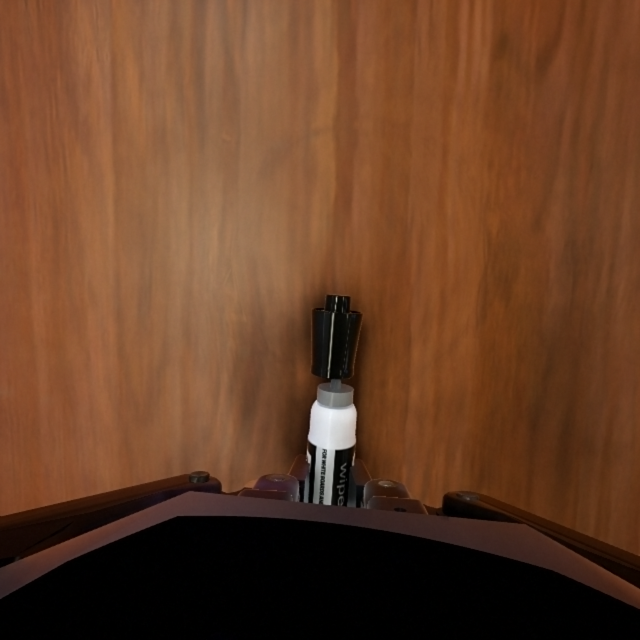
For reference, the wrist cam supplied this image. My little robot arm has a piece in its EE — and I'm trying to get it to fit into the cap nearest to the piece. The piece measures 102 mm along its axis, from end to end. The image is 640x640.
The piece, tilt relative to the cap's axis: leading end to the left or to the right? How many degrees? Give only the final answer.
left, 0.9°
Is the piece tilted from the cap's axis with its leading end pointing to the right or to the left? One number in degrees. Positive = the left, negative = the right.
0.9
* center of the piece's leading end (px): (336, 377)
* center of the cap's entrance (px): (331, 373)
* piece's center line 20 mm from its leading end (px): (332, 430)
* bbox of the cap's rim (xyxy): [312, 368, 351, 379]
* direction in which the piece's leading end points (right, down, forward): [0.07, -0.99, -0.10]
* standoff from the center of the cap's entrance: 1.2 mm
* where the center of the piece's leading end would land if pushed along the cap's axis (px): (336, 374)
